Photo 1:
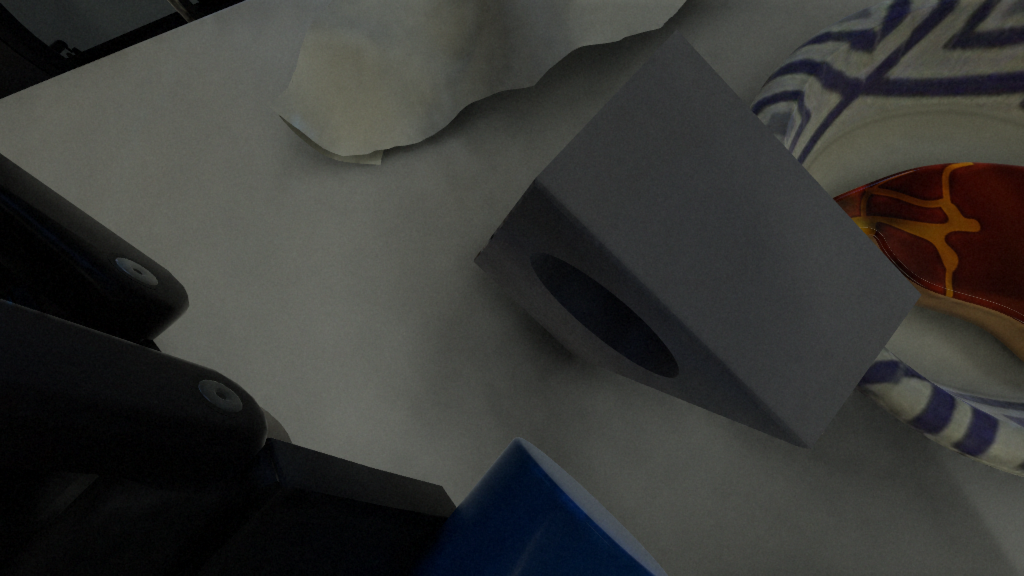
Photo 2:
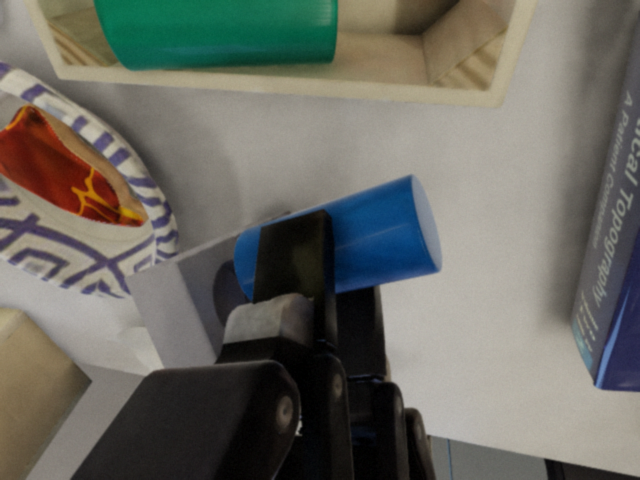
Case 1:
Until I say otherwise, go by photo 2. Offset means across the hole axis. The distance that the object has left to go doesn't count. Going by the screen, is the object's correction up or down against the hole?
The correction is down on the screen.
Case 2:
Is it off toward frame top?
Yes
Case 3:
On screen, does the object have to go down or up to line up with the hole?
Down
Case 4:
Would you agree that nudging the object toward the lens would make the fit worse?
Yes
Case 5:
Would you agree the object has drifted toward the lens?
Yes
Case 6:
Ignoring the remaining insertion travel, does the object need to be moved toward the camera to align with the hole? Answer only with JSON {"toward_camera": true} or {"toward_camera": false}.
{"toward_camera": false}
